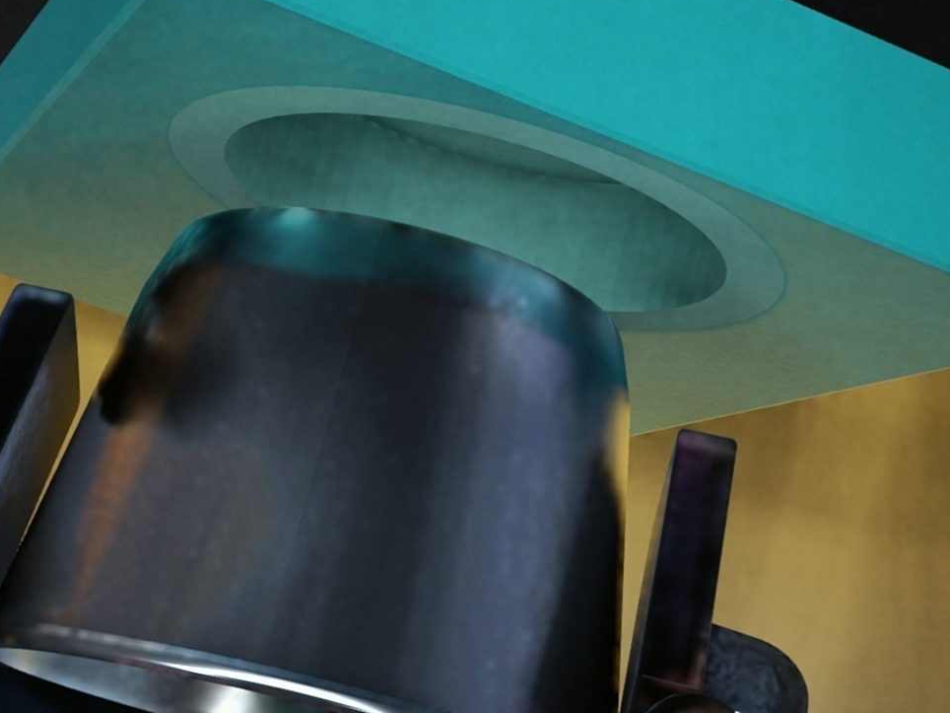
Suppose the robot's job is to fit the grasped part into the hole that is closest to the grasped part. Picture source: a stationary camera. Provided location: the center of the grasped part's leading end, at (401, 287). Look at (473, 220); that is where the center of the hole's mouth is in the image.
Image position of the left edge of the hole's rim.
(223, 154)
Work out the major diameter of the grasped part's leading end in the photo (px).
454 px
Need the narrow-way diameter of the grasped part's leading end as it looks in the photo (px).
124 px
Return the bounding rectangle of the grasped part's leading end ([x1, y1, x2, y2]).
[182, 199, 623, 361]
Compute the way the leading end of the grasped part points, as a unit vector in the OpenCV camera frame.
[0.22, -0.94, 0.26]
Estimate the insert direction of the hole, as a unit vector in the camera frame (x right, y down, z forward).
[0.24, -0.94, 0.25]
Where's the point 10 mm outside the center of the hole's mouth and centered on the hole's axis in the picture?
(454, 292)
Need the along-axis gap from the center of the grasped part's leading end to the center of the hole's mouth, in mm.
13 mm
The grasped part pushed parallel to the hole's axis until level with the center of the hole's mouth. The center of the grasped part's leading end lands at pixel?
(427, 191)
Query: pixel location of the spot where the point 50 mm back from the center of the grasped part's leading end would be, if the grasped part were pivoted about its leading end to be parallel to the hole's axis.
(297, 676)
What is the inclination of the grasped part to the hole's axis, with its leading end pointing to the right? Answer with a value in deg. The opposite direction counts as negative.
-1.2
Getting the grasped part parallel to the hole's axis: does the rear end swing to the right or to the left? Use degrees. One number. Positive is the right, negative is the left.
-1.2
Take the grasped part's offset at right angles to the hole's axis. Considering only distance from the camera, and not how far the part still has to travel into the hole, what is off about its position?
It is too close to the camera
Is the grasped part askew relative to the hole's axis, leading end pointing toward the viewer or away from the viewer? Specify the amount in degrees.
Away, 0.9°
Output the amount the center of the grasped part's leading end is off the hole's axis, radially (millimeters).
10 mm
